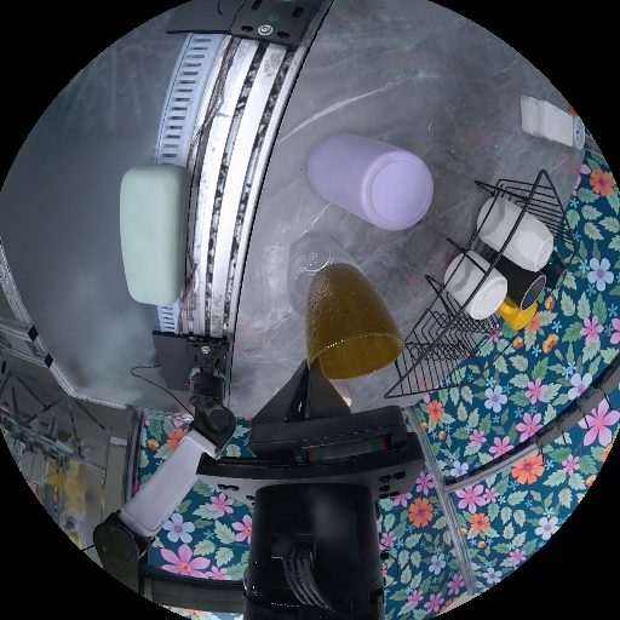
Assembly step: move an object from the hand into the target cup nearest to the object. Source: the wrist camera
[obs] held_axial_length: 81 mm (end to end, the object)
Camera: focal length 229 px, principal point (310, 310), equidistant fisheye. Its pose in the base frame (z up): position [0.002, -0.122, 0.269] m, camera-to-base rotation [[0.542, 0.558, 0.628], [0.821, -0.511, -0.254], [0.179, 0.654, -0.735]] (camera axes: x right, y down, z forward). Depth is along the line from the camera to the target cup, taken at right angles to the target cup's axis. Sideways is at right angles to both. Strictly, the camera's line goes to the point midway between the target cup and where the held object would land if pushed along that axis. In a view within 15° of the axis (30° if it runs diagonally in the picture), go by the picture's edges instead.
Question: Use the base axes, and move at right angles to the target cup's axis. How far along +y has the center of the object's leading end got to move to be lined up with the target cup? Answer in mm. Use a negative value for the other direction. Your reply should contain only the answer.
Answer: -14.6
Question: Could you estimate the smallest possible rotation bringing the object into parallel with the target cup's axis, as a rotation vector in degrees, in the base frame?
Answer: [-8, -7, 0]
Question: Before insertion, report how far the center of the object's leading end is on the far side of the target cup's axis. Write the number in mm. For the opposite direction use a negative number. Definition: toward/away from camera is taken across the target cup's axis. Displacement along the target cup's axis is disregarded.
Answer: -18.5
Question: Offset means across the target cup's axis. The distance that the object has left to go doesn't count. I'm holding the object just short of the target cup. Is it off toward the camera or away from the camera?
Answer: It's off toward the camera.
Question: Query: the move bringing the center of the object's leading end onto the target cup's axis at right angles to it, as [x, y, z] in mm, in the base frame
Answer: [15.9, -14.6, 0.0]
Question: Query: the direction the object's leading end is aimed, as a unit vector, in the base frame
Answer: [-0.12, 0.14, -0.98]
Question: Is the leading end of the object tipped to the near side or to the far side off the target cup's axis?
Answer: near side
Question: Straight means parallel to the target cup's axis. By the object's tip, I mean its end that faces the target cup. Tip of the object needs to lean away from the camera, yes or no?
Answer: Yes
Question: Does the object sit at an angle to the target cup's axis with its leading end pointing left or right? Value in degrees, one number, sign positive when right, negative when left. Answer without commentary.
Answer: +6.4
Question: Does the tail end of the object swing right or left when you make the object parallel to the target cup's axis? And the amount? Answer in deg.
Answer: right, 6.4°
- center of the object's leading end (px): (336, 282)
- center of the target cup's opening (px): (328, 293)
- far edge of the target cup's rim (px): (339, 317)
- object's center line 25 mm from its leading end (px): (342, 302)
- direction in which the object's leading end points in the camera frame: [-0.13, -0.78, 0.61]
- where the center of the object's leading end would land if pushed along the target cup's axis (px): (333, 276)
